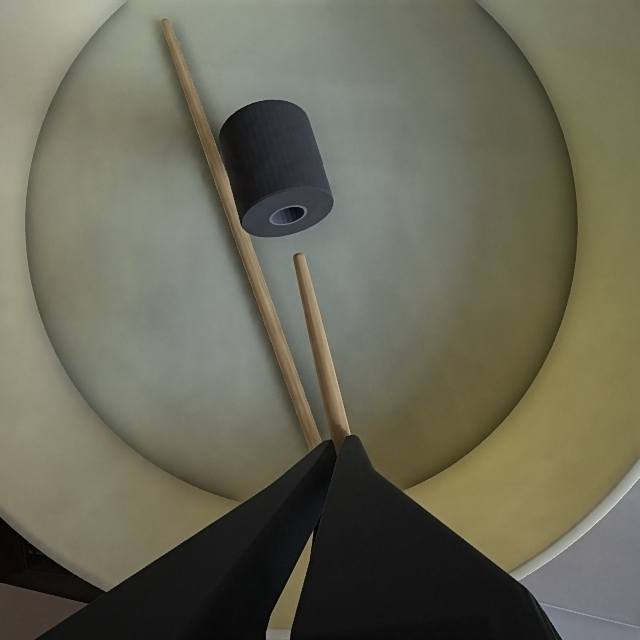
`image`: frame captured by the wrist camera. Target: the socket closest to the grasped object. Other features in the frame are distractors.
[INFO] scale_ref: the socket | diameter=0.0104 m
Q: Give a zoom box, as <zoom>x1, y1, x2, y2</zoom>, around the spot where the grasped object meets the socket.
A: <zoom>220, 170, 410, 360</zoom>
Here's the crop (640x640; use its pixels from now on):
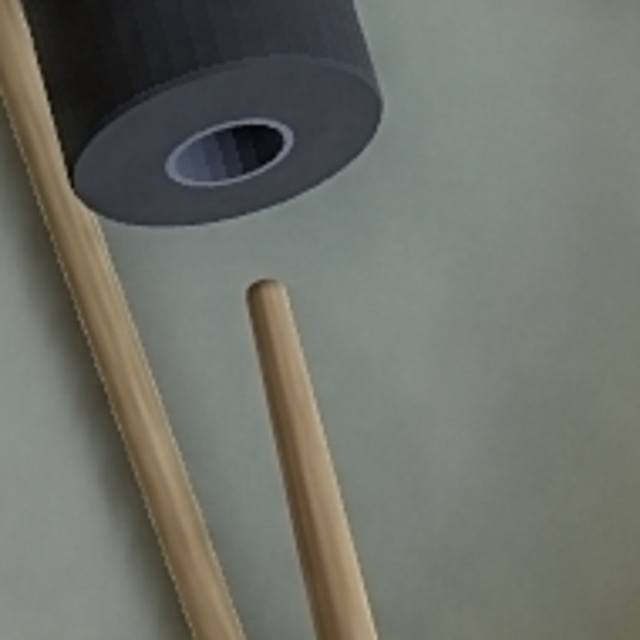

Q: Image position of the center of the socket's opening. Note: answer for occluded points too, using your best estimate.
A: [230, 154]

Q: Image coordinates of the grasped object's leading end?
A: [262, 280]

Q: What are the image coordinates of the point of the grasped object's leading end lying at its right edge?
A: [282, 276]

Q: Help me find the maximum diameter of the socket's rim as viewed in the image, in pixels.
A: 112 px

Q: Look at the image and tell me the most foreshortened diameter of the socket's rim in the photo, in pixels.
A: 51 px

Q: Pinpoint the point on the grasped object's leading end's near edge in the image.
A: [260, 275]

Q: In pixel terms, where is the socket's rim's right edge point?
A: [285, 138]

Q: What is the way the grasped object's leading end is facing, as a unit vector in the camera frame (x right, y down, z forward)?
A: [-0.23, -0.97, 0.09]

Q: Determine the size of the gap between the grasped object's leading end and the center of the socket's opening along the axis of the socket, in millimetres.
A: 13 mm

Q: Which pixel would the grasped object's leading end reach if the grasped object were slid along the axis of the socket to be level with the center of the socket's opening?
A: [226, 155]

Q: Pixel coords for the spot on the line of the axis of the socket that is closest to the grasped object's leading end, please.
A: [266, 279]

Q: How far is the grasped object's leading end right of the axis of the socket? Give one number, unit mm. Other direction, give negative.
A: 0

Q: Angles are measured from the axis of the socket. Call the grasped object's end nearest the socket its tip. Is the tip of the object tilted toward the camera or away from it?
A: toward

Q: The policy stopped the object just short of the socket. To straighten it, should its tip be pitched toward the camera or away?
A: Its tip should be pitched away from the camera.

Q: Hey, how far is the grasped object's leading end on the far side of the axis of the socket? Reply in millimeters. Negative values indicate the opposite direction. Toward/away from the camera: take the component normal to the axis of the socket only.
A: 0
